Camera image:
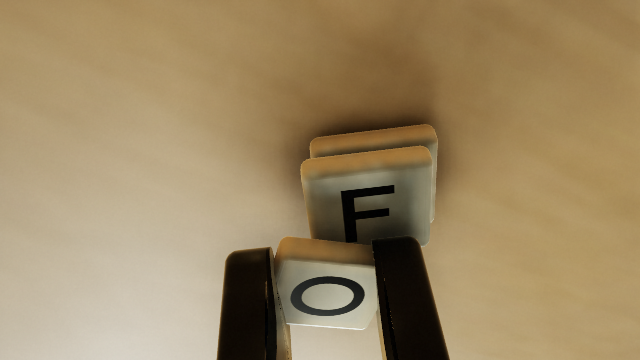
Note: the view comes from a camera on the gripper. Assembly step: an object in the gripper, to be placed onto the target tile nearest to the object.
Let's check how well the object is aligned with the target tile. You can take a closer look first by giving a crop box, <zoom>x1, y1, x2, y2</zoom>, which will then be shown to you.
<zoom>180, 40, 500, 360</zoom>
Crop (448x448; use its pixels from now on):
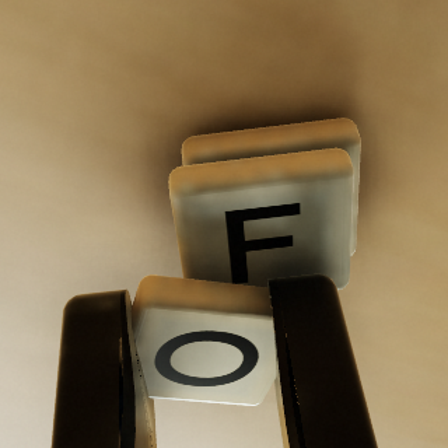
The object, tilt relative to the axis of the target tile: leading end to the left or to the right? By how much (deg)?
0 degrees
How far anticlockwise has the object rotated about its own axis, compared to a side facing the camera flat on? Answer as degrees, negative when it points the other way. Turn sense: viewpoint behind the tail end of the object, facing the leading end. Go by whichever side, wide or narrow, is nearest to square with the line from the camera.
-18
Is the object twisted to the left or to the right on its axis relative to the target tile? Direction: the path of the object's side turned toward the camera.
Right
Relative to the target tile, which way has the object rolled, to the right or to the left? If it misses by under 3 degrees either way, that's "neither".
Right
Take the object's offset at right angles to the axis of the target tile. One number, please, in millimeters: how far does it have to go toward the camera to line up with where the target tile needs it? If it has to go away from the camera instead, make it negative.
+11.7 mm
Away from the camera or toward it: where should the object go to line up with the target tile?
Toward it
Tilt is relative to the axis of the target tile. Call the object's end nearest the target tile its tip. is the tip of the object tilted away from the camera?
no
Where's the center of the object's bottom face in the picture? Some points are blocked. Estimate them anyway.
x=204, y=330
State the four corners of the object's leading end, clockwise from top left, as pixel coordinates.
x=141, y=268, x=308, y=287, x=257, y=381, x=110, y=368
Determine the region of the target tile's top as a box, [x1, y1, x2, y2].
[167, 166, 357, 312]
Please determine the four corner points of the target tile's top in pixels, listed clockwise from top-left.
x=167, y=189, x=357, y=166, x=351, y=293, x=187, y=312
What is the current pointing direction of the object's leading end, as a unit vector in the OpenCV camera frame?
[-0.06, -0.70, 0.72]
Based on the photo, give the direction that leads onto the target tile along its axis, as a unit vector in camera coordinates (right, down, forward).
[-0.07, -0.66, 0.75]
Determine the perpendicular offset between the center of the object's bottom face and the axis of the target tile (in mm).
14.2 mm
